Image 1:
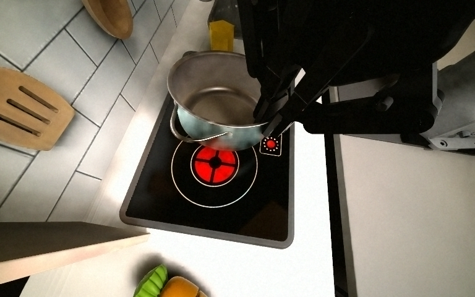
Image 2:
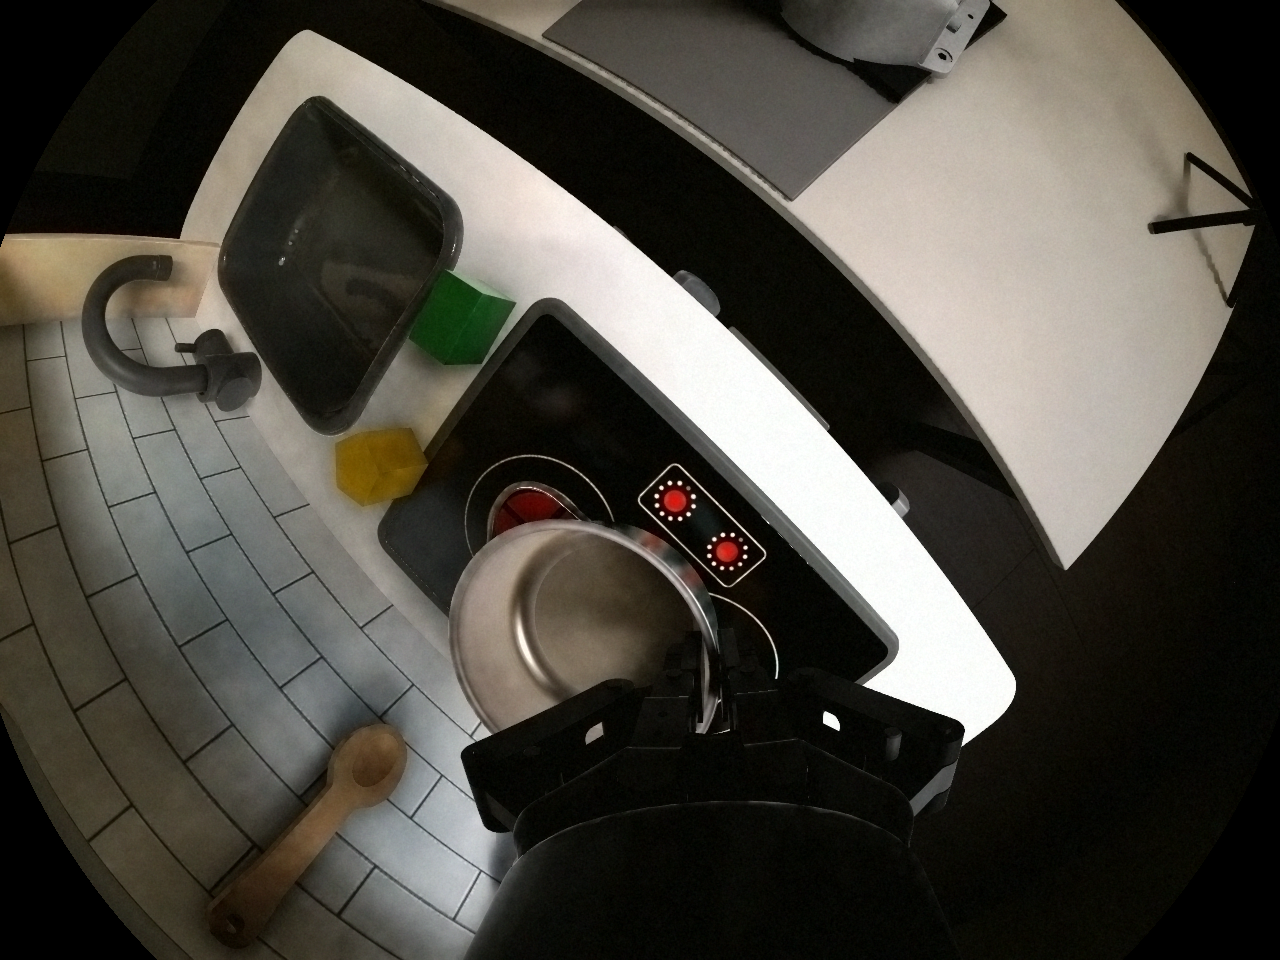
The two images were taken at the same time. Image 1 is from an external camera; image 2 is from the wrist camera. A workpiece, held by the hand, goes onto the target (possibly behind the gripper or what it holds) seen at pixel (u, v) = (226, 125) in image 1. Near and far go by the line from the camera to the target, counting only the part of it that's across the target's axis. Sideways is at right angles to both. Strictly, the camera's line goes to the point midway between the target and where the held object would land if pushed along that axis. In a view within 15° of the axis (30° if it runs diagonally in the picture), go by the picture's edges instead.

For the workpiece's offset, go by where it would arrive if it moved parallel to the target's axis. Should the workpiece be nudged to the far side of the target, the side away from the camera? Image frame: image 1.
Yes

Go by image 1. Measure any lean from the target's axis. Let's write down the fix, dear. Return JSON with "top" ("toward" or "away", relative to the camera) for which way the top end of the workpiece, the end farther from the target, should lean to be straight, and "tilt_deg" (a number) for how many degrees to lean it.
{"top": "toward", "tilt_deg": 10}

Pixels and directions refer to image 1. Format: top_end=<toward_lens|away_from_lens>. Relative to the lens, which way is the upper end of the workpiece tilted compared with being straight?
top_end=away_from_lens

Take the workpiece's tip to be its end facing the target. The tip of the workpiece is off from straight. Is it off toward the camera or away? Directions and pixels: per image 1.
toward

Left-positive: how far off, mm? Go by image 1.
1.0 mm

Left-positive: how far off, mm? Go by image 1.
1.0 mm

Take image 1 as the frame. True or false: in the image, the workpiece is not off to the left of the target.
False

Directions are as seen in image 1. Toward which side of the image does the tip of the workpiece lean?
Left
